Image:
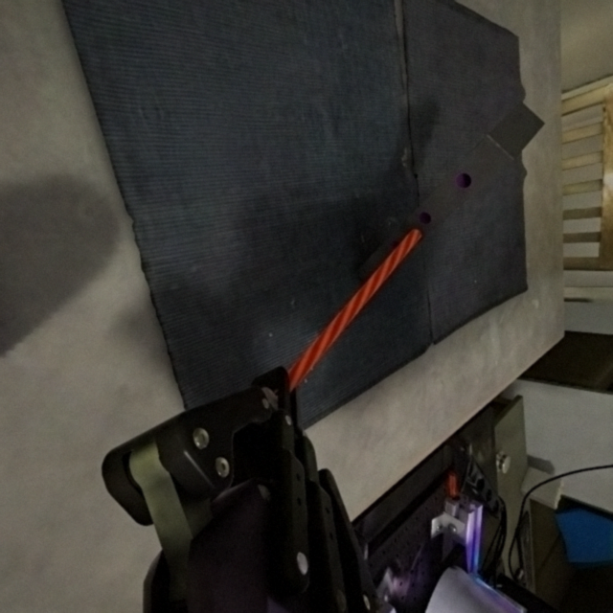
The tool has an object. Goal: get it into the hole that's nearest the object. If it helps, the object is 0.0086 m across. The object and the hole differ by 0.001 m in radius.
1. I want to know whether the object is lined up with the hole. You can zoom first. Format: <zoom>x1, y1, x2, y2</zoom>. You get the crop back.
<zoom>360, 170, 460, 270</zoom>
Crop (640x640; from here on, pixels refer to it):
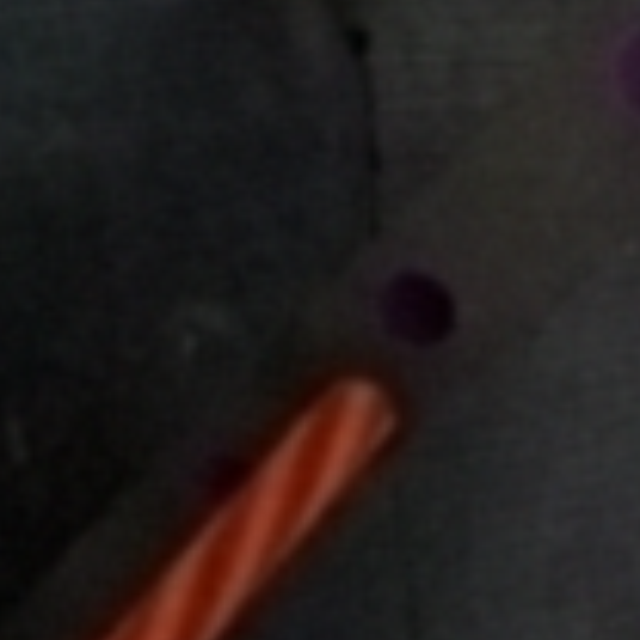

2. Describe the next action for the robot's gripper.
Swing the object's back end 2.6° away from the viewer, pivoting on its leading end. Move the object 3.7 mm to the left and 3.3 mm toward the viewer. Then push it straight in.
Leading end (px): (360, 409)
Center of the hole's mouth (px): (415, 308)
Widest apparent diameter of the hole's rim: 86 px
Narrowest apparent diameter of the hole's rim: 70 px
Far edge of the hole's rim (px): (391, 333)
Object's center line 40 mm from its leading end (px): (200, 594)
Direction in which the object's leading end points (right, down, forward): [0.61, -0.63, 0.48]
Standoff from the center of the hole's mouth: 15.5 mm
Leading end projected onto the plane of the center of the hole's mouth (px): (422, 343)
